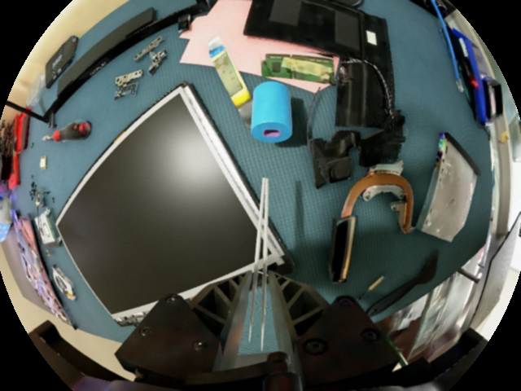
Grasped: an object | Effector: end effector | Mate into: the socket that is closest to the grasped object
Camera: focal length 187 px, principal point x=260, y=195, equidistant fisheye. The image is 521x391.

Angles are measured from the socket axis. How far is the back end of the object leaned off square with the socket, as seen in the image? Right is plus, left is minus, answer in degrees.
-2°
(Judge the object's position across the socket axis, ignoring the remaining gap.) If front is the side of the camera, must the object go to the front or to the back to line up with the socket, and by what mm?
To the back, 3.5 mm.
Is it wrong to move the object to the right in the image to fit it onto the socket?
No
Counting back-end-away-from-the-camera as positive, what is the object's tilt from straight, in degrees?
7 degrees
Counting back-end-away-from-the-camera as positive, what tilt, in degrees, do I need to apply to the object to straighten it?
-7 degrees
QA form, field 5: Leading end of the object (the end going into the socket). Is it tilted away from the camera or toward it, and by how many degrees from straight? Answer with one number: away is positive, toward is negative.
-7°
